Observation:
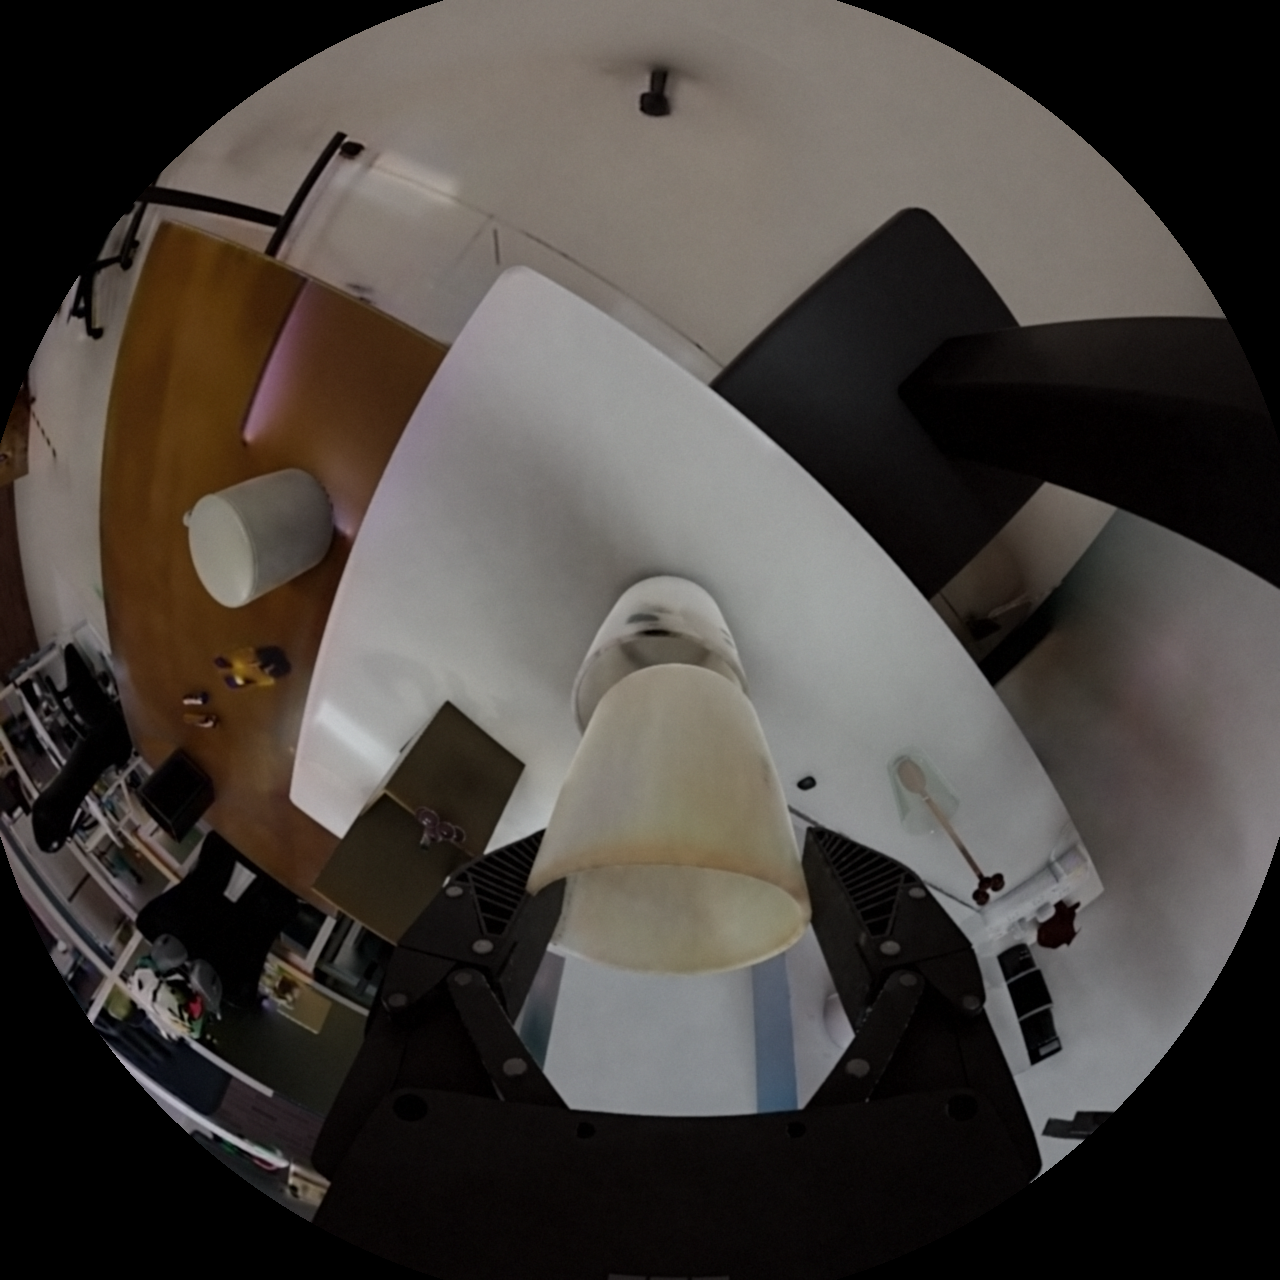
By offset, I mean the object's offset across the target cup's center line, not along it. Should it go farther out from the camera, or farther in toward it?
Farther out from the camera, 4.0 mm.
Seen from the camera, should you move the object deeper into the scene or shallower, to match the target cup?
Deeper
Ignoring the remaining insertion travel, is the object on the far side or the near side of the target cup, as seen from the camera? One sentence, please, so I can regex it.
It is on the near side.
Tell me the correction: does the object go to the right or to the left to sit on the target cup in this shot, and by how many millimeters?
To the left, 6.7 millimeters
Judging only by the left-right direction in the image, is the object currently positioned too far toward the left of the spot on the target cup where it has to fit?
No
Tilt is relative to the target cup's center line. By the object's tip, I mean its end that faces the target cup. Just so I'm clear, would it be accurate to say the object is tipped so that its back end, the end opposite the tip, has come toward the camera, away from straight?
No
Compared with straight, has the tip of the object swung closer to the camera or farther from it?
closer
